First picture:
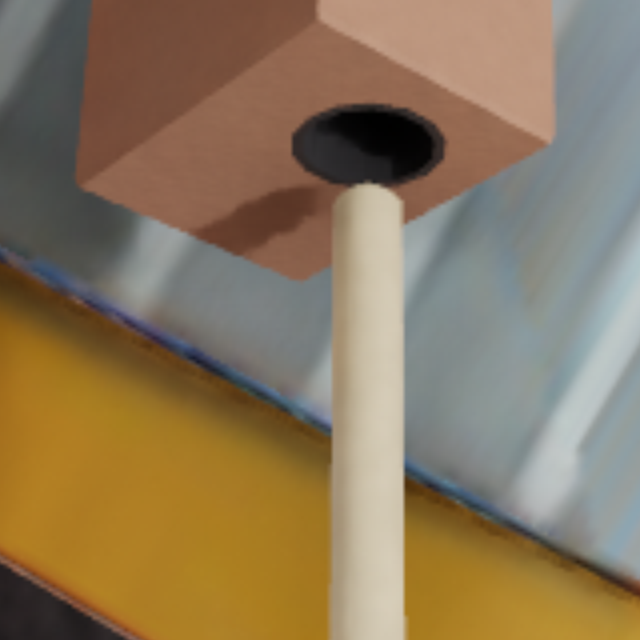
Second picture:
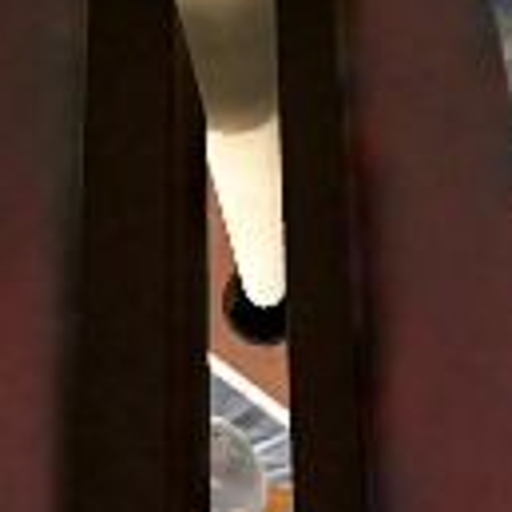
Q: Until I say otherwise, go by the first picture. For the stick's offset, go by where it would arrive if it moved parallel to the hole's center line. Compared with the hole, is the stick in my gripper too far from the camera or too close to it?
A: It's too far from the camera.
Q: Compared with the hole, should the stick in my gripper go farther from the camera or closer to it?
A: It should go closer to the camera.
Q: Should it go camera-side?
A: Yes.
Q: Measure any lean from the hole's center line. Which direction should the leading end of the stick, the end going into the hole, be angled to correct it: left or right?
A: right
